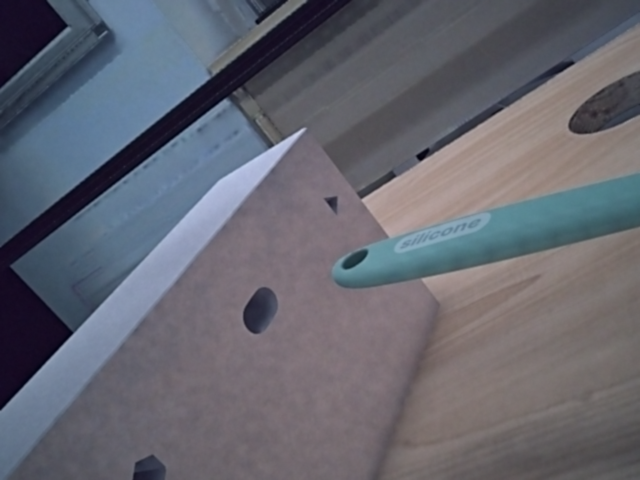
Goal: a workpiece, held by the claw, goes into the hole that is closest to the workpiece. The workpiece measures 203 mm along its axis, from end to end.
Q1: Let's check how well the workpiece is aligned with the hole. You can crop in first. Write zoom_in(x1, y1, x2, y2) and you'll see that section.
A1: zoom_in(180, 90, 570, 480)
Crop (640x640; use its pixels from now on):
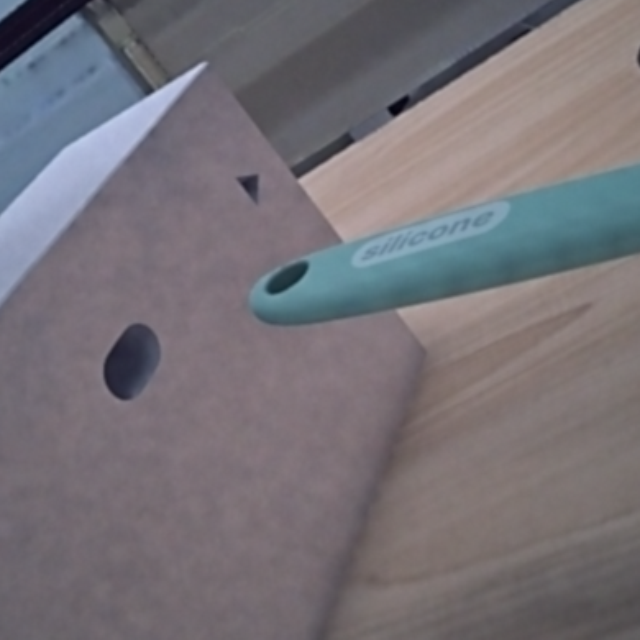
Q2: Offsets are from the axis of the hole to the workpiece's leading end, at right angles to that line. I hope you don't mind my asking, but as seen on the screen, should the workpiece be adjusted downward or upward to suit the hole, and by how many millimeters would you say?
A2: Downward, 1.9 mm
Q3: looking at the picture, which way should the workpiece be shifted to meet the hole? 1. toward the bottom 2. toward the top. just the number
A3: 1
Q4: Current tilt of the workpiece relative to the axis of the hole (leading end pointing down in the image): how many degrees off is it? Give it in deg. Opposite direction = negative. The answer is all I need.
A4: -6
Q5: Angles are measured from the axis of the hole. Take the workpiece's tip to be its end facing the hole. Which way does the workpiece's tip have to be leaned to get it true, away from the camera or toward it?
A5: Away
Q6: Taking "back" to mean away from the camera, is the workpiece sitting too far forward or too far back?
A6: too far back
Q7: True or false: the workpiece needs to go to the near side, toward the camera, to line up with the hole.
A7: True
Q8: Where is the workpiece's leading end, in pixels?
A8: [255, 301]
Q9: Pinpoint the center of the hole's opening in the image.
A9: [132, 361]
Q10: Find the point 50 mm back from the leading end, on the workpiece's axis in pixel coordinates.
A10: [564, 225]
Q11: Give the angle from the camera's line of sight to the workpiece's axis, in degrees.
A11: 53°
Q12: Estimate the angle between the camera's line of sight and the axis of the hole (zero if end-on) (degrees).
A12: 43°
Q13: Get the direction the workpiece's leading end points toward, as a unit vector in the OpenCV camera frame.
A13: [-0.76, 0.22, 0.61]
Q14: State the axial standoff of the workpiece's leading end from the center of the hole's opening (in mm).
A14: 28.5 mm
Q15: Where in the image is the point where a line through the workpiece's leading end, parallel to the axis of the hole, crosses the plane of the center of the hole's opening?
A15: [136, 348]
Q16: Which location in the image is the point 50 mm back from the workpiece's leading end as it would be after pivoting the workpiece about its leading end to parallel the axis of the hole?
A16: [545, 189]
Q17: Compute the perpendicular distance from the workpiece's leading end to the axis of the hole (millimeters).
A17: 2.6 mm
